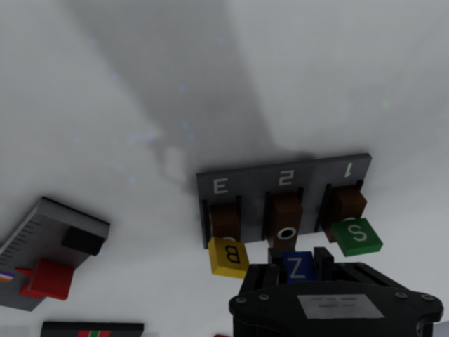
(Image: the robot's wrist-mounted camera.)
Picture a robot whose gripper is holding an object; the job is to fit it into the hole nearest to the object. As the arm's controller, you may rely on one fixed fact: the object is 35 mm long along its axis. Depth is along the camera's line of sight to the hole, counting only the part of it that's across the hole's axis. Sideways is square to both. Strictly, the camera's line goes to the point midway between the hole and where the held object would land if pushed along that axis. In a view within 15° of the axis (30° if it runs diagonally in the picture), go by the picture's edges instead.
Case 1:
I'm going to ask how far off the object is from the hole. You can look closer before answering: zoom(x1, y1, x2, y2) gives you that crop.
zoom(240, 200, 340, 300)
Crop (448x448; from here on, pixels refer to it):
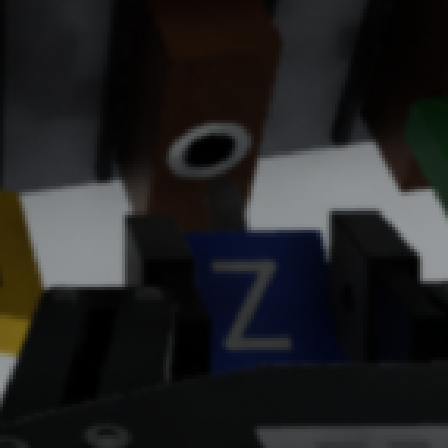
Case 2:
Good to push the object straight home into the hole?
Not yet. Tilt the object's back end 10° to the right, pivoting on its leading end. Move the object 2.1 mm toward the viewer. Then slide it straight in.
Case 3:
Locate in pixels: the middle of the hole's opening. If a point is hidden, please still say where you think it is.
[209, 150]
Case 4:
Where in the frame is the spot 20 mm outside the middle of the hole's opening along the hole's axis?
[251, 255]
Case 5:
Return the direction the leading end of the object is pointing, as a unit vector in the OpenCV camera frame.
[-0.01, -0.71, 0.71]
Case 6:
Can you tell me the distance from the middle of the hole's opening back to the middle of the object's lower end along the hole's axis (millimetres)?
5.0
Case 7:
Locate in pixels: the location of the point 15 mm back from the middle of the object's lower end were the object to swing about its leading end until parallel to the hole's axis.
[252, 262]
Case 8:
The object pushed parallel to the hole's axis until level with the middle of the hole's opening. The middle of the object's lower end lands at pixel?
[210, 157]
